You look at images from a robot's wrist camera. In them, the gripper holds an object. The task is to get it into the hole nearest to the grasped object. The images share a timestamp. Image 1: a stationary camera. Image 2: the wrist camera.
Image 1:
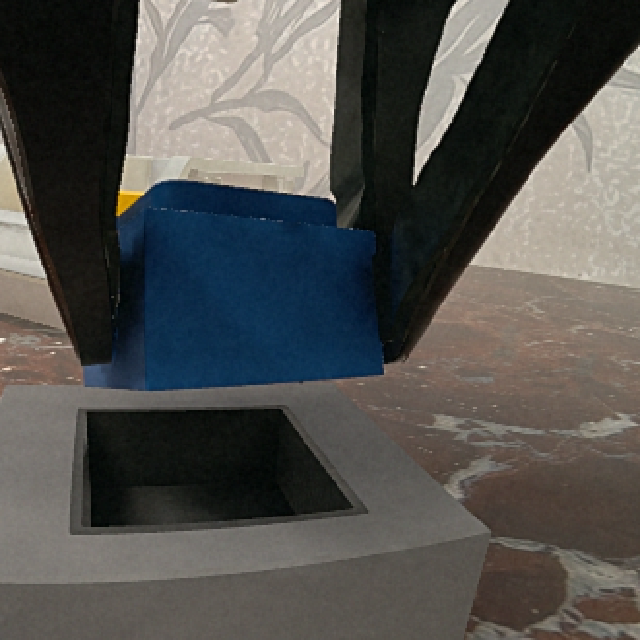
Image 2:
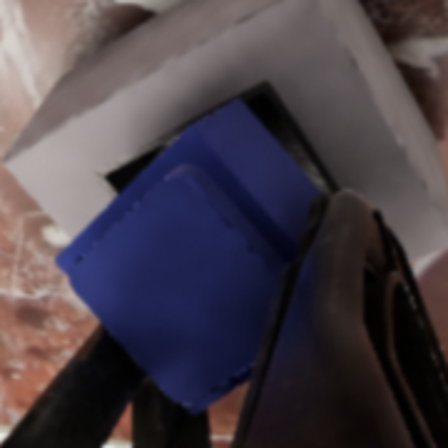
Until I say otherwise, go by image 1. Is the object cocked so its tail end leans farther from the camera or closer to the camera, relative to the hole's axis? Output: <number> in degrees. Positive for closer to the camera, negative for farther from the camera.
-19

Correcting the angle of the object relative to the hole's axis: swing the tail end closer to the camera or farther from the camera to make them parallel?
Closer

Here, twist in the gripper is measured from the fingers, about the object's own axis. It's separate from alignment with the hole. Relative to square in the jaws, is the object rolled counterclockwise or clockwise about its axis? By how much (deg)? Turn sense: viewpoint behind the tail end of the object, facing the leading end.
Counterclockwise, 13°

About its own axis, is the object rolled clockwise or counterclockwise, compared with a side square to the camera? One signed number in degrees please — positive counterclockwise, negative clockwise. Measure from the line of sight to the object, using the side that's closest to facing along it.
25

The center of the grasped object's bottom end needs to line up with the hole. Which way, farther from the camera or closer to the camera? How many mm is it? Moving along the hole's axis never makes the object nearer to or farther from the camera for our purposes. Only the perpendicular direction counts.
Closer, 1.5 mm

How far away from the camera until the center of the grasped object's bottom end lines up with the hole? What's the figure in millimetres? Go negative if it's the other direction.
-1.5

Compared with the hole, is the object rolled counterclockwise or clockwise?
Counterclockwise

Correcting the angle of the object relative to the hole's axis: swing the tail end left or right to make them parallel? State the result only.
Right

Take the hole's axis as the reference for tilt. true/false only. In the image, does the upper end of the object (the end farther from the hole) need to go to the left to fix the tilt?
false
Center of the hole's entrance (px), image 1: (200, 456)
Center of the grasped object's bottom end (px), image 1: (221, 383)
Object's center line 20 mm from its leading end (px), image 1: (216, 240)
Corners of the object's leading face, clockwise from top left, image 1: (83, 386), (265, 378), (385, 375), (147, 391)
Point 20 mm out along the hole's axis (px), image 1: (205, 319)
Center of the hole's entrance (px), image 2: (233, 207)
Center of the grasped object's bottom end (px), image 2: (236, 235)
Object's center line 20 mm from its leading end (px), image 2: (189, 287)
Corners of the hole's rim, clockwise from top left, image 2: (103, 176), (264, 91), (362, 239), (208, 301)
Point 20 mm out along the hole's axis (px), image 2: (217, 284)
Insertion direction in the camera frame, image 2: [0.13, -0.63, 0.76]
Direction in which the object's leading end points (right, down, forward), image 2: [0.34, -0.37, 0.86]
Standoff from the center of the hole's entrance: 10.7 mm
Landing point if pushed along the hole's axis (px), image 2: (243, 197)
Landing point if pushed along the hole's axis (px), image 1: (219, 452)

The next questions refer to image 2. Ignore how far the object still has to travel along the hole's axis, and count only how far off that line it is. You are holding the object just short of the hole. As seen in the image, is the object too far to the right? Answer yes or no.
Yes

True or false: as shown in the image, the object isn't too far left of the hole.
True
